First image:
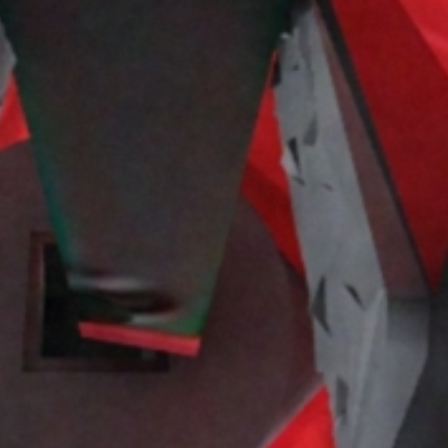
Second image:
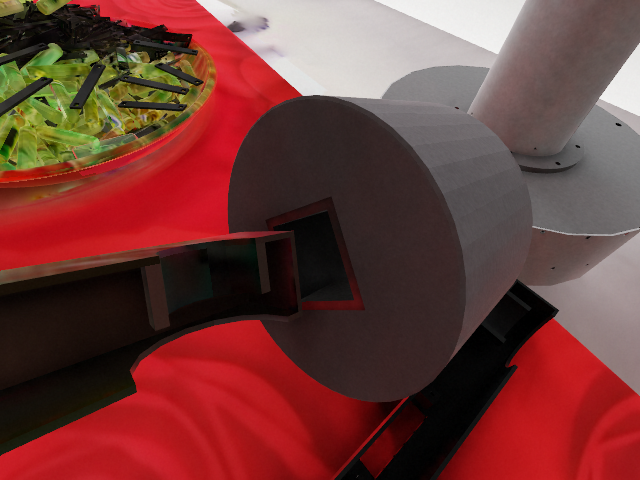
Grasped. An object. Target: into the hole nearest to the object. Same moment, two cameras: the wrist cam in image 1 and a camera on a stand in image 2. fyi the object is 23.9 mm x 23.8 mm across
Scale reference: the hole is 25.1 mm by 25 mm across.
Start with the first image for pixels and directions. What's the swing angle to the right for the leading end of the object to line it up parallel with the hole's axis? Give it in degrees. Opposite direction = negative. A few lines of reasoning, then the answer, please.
Leading end at (147, 287)
50 mm back along its center line: (149, 205)
If it were straight, that would be at (171, 178)
The difference has a component of 18.8 px to the left
At about 6.01 px/mm, that's 18.8 / 6.01 = 3.1 mm
Its back end leans asin(3.1 / 50) = 4° that way, so its leading end points to the right
=> -4

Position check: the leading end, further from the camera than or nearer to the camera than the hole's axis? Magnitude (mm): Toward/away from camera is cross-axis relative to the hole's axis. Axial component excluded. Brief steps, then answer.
The first image: leading end at (147, 287), hole at (96, 298)
The second image: leading end at (270, 270), hole at (310, 260)
Let g be the gap along the axis, d the offset away from the first image's camera, and s the offset to the right in the first image
s ≈ 10.5 mm
In the first image it looks 3.2 mm out along the axis: 0.34 g + 0.94 d - 0.07 s = 3.2
In the second image it looks 12.1 mm out along the axis: 0.77 g + 0.2 d + 0.61 s = 12.1
Solving: g = 7.0 mm, d = 1.7 mm
=> Further, 1.7 mm

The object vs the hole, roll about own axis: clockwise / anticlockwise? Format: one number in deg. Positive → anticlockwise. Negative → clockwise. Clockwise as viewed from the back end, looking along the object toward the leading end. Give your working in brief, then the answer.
Across its leading end, its midline runs from (92, 278) to (202, 296)
Matched to the hole, that would run from (91, 288) to (203, 286)
So it's rolled about 10° clockwise
=> -10

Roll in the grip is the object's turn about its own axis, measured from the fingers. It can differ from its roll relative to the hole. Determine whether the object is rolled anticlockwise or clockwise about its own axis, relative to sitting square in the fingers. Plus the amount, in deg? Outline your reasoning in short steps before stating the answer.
Across its leading end, its midline runs from (92, 278) to (202, 296)
Square in the fingers, that would run from (92, 285) to (203, 290)
So it's rolled about 7° clockwise
=> Clockwise, 7°

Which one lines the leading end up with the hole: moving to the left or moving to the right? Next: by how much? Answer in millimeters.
Left, 10.5 mm

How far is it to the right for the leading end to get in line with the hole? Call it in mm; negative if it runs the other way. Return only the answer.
-10.5

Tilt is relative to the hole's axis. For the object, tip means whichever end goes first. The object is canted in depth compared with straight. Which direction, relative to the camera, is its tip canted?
Away from the camera

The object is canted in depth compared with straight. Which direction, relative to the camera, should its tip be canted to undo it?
Toward the camera

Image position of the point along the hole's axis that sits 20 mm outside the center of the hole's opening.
(100, 262)

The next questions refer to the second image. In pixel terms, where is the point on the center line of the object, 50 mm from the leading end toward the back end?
(64, 330)

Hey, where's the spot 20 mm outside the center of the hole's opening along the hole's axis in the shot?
(253, 284)

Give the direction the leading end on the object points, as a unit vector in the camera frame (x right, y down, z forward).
[0.66, -0.15, 0.74]

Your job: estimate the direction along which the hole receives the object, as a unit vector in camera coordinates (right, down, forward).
[0.69, -0.26, 0.68]

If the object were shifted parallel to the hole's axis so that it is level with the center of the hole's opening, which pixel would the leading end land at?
(288, 263)

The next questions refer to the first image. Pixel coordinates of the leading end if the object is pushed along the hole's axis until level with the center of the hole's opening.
(144, 299)

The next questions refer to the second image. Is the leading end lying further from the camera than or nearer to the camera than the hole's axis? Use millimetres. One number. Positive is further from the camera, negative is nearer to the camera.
+10.5

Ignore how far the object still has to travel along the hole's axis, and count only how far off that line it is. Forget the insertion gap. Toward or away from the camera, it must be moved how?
Toward the camera
